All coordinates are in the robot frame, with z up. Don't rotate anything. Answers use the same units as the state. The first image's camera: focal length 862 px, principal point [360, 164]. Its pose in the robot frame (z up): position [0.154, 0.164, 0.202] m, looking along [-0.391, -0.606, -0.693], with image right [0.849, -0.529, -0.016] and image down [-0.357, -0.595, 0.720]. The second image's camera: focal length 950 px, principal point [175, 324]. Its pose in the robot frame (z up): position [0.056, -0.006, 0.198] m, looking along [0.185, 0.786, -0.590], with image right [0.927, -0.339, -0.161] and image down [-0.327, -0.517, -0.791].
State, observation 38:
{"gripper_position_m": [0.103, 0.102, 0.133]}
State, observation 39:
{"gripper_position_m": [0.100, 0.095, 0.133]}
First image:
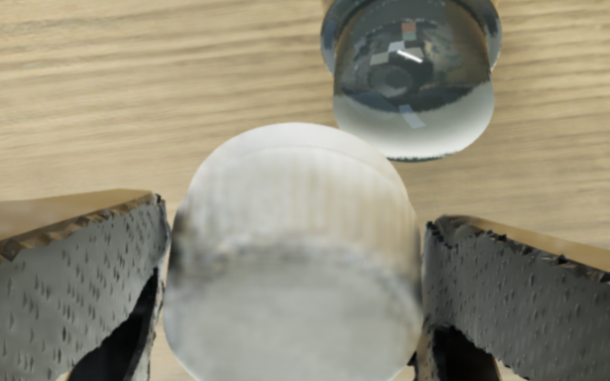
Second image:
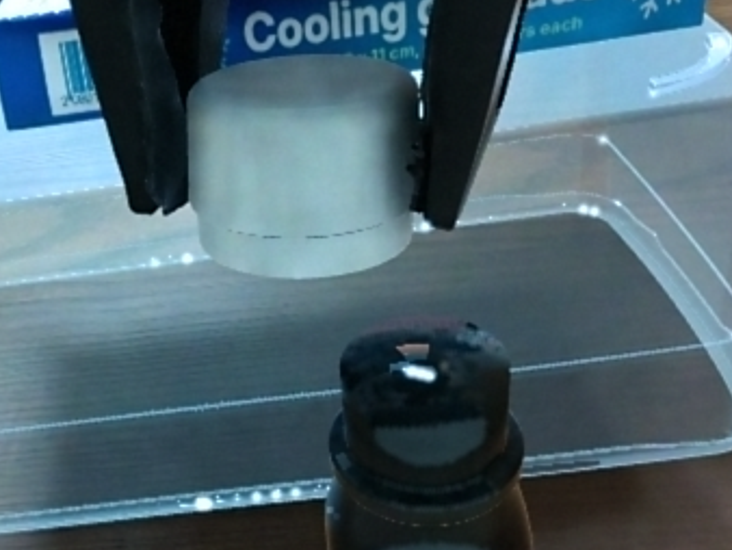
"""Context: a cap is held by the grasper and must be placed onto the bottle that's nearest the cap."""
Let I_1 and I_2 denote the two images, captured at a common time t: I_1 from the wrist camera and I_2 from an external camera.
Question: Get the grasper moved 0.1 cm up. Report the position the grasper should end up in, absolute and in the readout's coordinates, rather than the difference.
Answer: [0.100, 0.095, 0.134]
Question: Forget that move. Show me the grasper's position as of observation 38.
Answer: [0.103, 0.102, 0.133]
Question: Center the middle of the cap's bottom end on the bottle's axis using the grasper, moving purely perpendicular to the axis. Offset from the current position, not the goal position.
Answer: [0.013, -0.009, 0.000]
